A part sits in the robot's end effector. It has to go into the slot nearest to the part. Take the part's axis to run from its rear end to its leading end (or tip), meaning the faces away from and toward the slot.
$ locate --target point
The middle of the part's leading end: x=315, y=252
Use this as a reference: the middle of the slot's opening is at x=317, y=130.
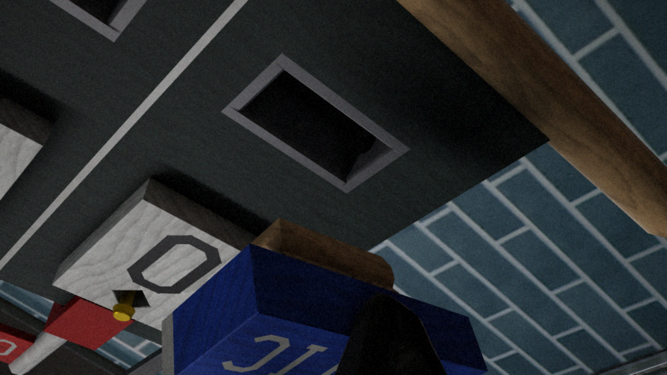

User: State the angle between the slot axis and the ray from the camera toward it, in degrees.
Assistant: 42
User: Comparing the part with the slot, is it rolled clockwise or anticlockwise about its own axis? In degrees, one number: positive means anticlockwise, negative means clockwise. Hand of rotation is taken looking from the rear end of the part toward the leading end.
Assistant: 0
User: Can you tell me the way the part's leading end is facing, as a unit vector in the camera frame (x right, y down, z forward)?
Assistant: [-0.19, -0.75, 0.63]
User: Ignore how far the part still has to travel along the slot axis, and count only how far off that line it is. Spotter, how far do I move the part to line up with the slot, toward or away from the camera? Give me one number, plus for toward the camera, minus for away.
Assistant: +12.3 mm
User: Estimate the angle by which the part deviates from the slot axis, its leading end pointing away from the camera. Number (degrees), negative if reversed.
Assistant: -2
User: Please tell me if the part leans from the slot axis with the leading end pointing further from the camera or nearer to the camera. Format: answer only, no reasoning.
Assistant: nearer
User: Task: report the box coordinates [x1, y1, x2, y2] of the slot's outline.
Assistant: [239, 70, 392, 181]
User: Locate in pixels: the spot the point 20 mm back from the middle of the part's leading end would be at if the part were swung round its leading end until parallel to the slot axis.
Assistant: x=311, y=317
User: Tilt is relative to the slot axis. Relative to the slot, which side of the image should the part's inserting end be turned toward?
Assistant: Right
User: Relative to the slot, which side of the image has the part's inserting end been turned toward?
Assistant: Left
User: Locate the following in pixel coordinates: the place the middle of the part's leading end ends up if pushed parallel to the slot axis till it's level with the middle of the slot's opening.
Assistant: x=320, y=160
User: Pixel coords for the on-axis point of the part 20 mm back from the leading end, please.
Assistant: x=328, y=318
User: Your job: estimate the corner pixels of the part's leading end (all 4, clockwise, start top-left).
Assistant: x=240, y=249, x=278, y=215, x=384, y=255, x=345, y=284
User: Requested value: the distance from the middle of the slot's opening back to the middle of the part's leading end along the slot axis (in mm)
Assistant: 35.6
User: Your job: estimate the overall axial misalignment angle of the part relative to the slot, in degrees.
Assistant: 13
